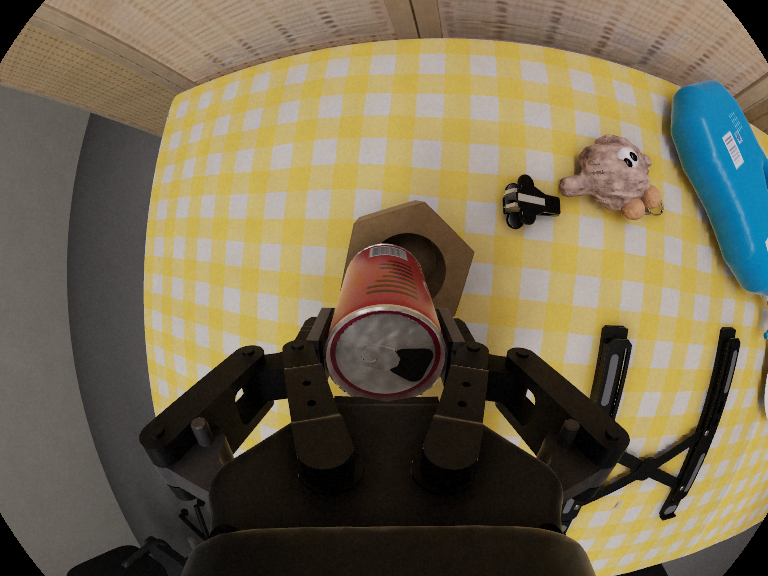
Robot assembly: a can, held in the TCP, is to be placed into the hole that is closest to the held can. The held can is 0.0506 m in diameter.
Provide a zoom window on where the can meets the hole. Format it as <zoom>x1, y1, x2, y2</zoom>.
<zoom>270, 200, 470, 400</zoom>
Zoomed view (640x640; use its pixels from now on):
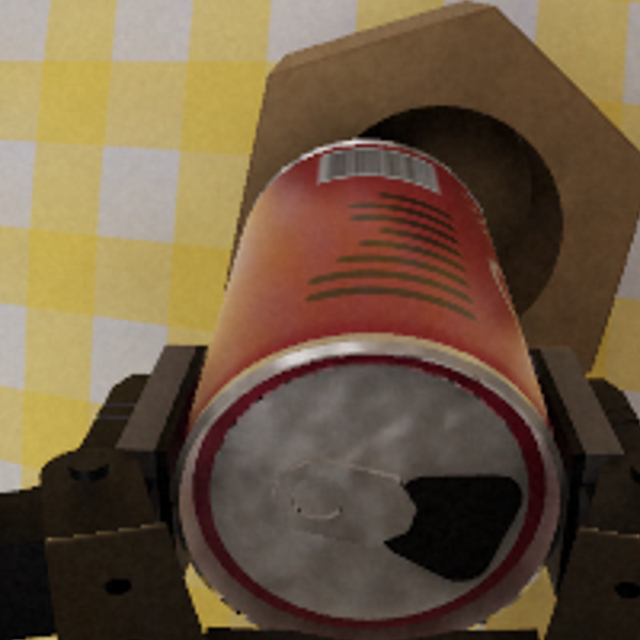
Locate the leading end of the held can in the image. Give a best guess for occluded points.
[365, 256]
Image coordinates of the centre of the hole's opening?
[439, 230]
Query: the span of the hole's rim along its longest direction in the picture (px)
250
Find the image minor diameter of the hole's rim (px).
240
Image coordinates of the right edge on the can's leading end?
[487, 235]
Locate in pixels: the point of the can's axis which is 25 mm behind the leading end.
[366, 310]
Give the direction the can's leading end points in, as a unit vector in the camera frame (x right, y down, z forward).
[0.00, -0.41, 0.91]
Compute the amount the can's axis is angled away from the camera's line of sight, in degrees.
23
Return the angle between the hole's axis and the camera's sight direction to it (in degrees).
15
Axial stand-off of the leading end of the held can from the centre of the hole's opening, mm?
Can't tell exactly from this far: roughly 0 to 12 mm. A closer look would settle it.
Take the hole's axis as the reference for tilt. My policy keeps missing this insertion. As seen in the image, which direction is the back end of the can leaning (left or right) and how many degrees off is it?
Left, 2 degrees
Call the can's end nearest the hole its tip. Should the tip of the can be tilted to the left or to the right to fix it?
The tip should be tilted to the left.
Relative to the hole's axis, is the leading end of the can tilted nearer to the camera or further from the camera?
Nearer
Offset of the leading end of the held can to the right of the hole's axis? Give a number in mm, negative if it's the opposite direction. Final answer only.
-15.9
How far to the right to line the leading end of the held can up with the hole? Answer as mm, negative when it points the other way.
15.9
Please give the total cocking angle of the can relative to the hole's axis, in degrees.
7
